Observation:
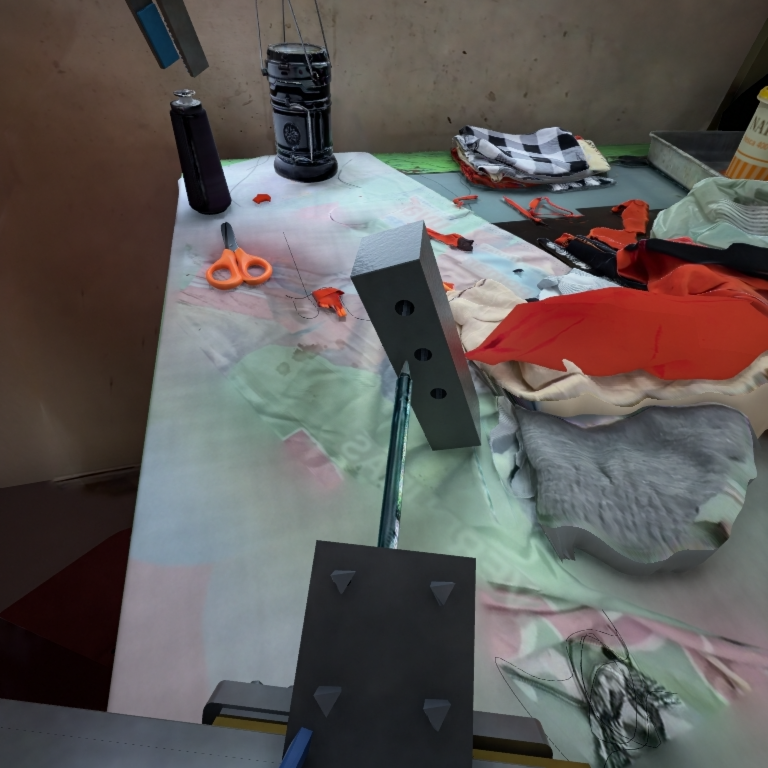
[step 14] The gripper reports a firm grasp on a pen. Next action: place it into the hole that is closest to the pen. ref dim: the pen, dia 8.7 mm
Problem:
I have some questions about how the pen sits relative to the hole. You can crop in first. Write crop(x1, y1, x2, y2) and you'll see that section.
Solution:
crop(370, 310, 470, 410)
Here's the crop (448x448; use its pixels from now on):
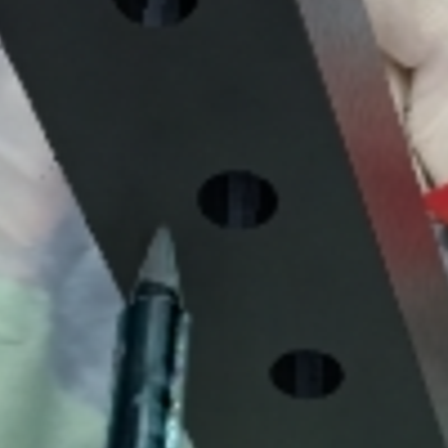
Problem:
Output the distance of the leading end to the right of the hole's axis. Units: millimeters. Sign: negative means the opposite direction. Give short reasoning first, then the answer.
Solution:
Leading end at [164, 221], hole at [237, 200]
Gap along the axis ≈ 5.6 mm
Pushed straight in, it lands at [167, 190]
Its miss has a component of 70.5 px left
Scale that way ≈ 8.01 px/mm
Offset = 70.5 / 8.01 = 8.8 mm
Final answer: -8.8
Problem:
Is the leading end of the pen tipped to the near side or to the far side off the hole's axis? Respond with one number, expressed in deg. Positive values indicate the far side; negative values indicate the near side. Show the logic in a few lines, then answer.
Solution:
If it were straight, the pen would be seen about 44° from end-on
It's seen about 52° from end-on
Its tail end leans 52 - 44 = 8° to the far side, so its leading end points to the near side
Final answer: -8
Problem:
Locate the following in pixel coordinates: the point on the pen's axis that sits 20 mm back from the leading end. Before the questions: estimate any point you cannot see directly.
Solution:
[150, 354]
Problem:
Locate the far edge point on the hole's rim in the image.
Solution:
[234, 230]
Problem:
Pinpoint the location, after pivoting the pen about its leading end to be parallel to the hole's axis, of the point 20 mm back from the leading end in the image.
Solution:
[150, 339]
